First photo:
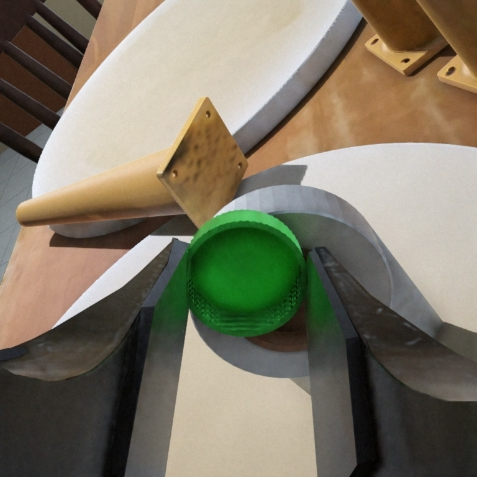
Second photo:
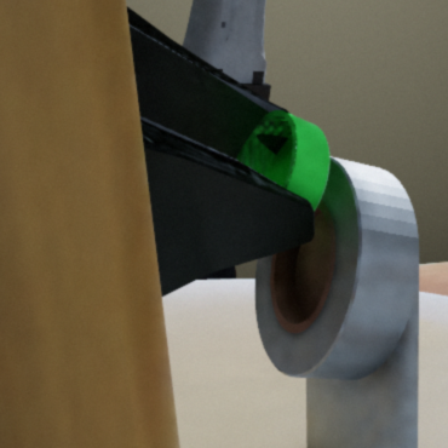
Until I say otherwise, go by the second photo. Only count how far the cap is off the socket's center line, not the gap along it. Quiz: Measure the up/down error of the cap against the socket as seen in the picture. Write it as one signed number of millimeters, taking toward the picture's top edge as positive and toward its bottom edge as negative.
+22.4 mm
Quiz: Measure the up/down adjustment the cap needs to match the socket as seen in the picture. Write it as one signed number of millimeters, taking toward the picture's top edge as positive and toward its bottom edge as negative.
-22.4 mm
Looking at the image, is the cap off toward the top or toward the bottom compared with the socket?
It's off toward the top of the image.
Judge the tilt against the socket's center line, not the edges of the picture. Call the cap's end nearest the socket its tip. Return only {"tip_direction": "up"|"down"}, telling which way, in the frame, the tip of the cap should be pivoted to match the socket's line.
{"tip_direction": "up"}
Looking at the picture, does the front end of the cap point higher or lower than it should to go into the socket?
lower
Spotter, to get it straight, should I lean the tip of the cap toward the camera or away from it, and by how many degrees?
Toward the camera, 5°
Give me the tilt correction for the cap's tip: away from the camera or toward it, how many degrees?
Toward the camera, 5°
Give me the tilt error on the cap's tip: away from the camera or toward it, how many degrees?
Away from the camera, 5°
